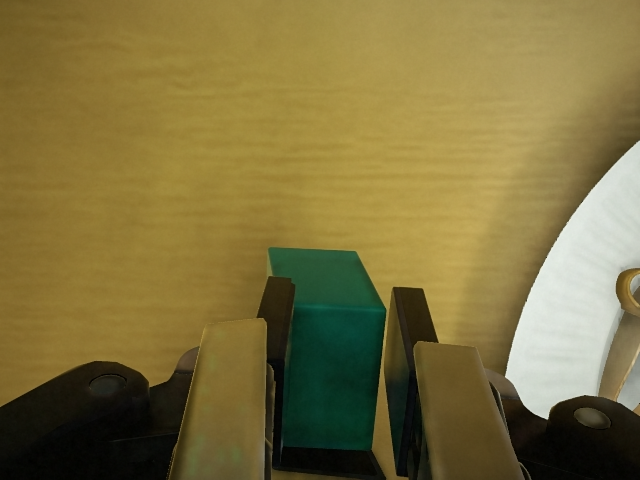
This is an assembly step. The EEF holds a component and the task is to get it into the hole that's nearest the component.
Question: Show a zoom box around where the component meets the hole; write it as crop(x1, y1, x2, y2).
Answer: crop(180, 170, 490, 480)
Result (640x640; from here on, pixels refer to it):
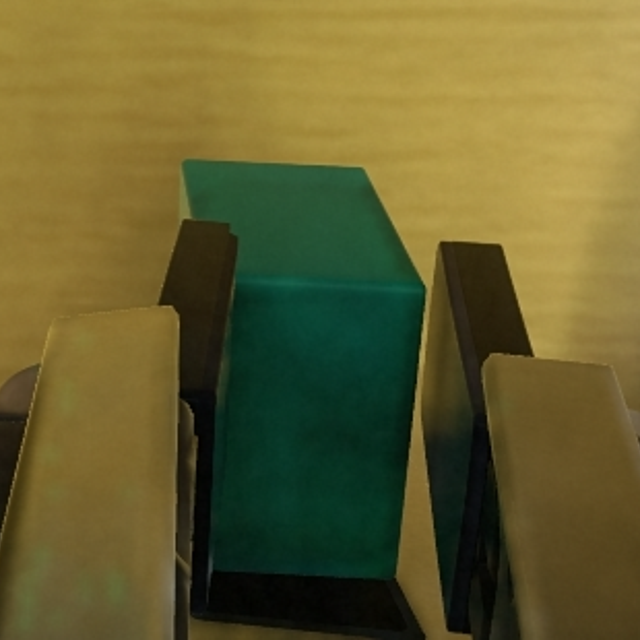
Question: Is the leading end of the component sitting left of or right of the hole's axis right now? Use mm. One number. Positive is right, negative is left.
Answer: -1.9
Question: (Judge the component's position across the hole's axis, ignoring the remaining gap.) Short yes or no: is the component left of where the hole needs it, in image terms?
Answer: Yes
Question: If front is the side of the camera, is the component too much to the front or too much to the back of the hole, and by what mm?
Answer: Too much to the front, 6.0 mm.
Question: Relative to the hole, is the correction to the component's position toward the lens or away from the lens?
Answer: Away from the lens
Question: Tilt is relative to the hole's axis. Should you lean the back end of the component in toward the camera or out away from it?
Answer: away
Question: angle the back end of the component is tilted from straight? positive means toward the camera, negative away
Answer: +14°
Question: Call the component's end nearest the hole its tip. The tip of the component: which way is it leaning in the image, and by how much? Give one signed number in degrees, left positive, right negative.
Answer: -3°
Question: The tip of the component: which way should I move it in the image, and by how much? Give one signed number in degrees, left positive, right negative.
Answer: 3°
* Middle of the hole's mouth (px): (283,556)
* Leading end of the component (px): (274,489)
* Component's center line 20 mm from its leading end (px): (279,336)
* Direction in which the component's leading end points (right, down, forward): [-0.03, 0.93, 0.36]
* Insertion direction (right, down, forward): [-0.10, 0.99, 0.14]
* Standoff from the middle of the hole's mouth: 10.7 mm
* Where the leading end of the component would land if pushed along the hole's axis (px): (265,577)
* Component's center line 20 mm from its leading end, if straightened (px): (291,321)
